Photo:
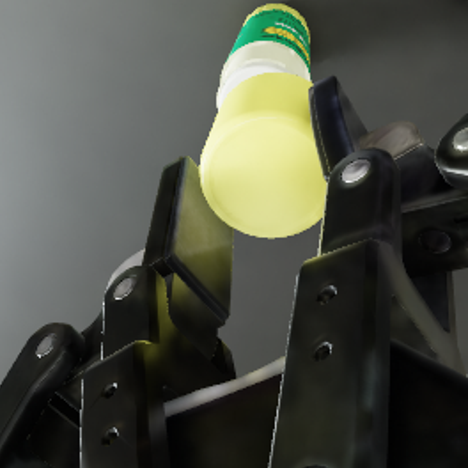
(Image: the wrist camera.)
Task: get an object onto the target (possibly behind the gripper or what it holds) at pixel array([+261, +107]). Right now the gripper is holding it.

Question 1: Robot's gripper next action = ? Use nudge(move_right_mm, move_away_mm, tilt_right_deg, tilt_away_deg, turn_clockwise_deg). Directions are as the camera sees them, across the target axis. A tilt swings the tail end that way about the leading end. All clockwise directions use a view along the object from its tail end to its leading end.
nudge(-5.2, 3.2, 1, -3, 0)
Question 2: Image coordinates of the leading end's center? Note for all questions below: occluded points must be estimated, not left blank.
(276, 130)
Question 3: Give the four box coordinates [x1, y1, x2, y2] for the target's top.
[219, 66, 303, 146]
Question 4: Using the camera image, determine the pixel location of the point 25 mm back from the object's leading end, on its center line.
(269, 171)
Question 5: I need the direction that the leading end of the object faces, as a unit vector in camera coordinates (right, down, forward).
[0.05, -0.38, 0.92]
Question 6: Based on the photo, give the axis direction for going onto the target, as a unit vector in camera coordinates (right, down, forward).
[0.03, -0.33, 0.94]
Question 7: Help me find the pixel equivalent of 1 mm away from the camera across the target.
3.3
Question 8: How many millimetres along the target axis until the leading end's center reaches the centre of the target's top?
28.3 mm
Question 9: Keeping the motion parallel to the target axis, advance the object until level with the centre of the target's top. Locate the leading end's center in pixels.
(280, 99)
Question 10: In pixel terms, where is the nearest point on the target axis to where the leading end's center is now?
(254, 138)
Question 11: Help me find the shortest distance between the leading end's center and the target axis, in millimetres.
6.1 mm
